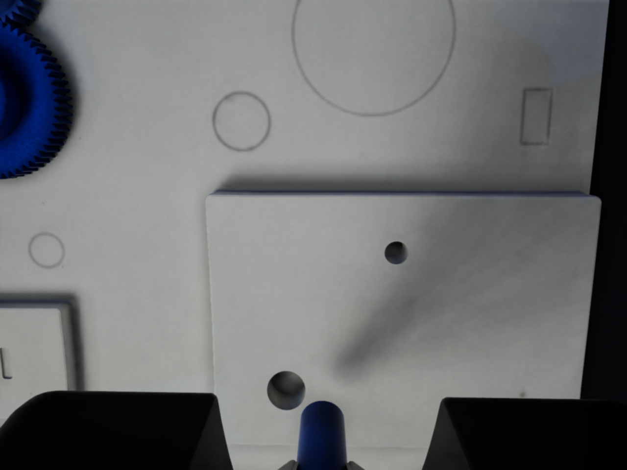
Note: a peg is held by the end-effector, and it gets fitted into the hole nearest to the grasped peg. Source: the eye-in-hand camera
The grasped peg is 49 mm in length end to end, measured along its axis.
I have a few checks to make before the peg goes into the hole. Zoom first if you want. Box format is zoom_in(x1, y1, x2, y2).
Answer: zoom_in(230, 260, 440, 470)
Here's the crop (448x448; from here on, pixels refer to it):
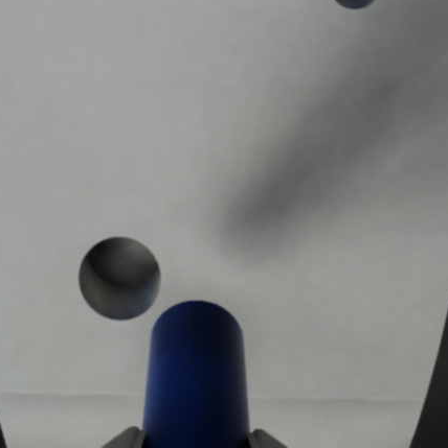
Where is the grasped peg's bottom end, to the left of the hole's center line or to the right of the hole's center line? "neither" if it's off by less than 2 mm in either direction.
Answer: Right
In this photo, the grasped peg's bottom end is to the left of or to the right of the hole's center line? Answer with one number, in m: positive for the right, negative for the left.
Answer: 0.0153
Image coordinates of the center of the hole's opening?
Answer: (118, 278)
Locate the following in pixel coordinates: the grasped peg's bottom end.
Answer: (197, 340)
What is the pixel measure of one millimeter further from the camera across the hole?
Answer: 4.8
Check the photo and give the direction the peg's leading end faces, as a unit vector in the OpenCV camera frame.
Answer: [0.02, -0.16, 0.99]
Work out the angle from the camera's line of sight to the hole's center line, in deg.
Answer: 28
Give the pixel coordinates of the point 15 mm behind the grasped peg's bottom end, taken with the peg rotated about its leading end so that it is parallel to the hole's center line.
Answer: (196, 392)
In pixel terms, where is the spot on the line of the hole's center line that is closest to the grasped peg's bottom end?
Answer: (108, 338)
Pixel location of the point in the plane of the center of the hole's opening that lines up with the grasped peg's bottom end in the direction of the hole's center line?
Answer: (198, 280)
